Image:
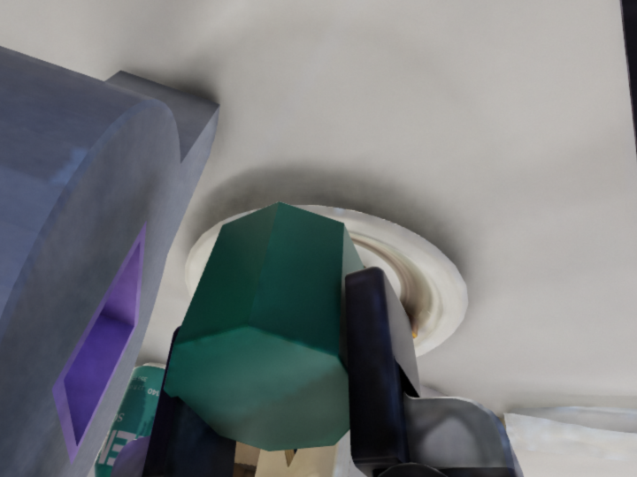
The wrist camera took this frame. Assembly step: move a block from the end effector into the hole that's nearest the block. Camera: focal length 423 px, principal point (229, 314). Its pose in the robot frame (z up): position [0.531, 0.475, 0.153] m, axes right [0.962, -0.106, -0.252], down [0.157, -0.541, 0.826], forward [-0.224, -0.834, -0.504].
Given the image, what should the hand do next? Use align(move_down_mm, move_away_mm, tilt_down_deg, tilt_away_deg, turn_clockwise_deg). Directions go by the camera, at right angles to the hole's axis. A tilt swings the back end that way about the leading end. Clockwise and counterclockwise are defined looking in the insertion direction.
align(16.8, 13.7, 0, 1, -6)

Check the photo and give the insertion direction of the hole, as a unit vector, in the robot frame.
[-0.96, 0.30, 0.00]

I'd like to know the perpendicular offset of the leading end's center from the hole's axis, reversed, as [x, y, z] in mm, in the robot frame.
[-5.8, -18.8, 9.2]

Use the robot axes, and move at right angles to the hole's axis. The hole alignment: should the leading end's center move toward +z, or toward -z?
+z

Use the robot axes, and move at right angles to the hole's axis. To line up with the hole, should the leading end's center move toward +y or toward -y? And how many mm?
19 mm -y

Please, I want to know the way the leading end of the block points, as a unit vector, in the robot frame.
[-0.96, 0.29, -0.01]
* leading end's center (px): (195, 300)
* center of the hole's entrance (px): (108, 346)
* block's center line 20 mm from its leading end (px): (279, 327)
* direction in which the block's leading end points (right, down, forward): [-0.95, -0.31, -0.02]
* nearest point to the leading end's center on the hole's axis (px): (175, 367)
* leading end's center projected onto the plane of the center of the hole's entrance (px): (118, 275)
